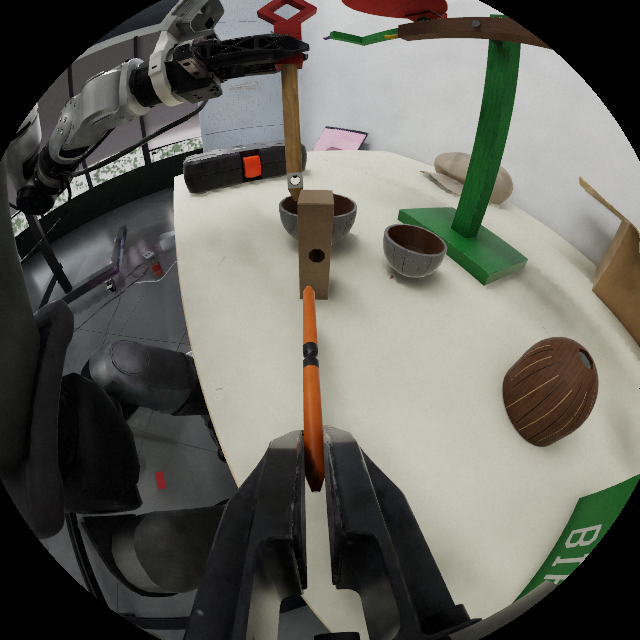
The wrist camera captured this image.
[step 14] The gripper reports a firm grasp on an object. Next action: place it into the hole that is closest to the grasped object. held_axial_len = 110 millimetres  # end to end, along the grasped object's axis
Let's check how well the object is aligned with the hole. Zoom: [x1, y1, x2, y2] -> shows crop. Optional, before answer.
[260, 220, 360, 320]
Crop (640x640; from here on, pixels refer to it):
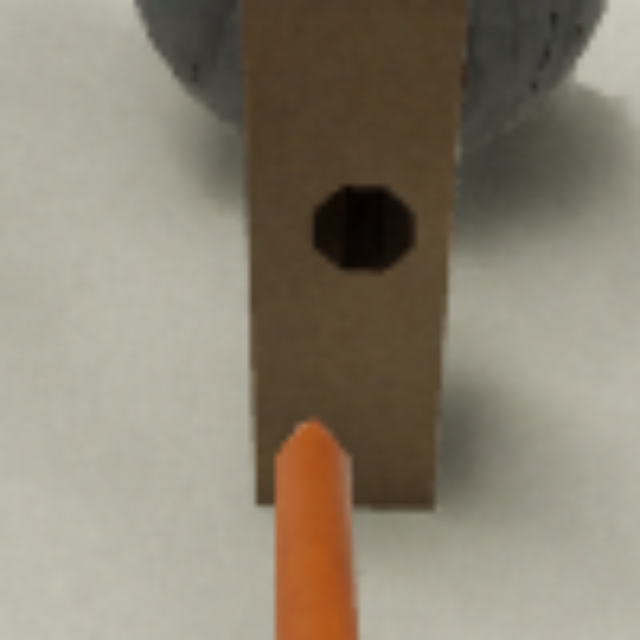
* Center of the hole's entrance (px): (363, 229)
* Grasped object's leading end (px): (311, 432)
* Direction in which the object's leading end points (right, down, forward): [-0.05, -0.65, 0.76]
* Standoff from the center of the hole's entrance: 27.1 mm
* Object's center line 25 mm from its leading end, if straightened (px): (298, 628)
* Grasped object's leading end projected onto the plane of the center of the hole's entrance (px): (322, 269)

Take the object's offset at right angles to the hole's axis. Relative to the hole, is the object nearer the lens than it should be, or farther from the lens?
Farther

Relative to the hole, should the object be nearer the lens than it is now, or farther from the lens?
Nearer

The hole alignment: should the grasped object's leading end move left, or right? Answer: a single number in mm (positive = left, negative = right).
-4.1

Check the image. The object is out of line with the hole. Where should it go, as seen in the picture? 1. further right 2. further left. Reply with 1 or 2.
1

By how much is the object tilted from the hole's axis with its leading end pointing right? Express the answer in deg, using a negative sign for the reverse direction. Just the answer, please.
-2.9

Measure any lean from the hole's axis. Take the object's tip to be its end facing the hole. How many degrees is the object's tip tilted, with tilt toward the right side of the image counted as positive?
-2.9°

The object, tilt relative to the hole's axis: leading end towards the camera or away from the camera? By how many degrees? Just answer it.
Away, 7.2°

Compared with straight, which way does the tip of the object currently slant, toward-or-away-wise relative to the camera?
Away from the camera
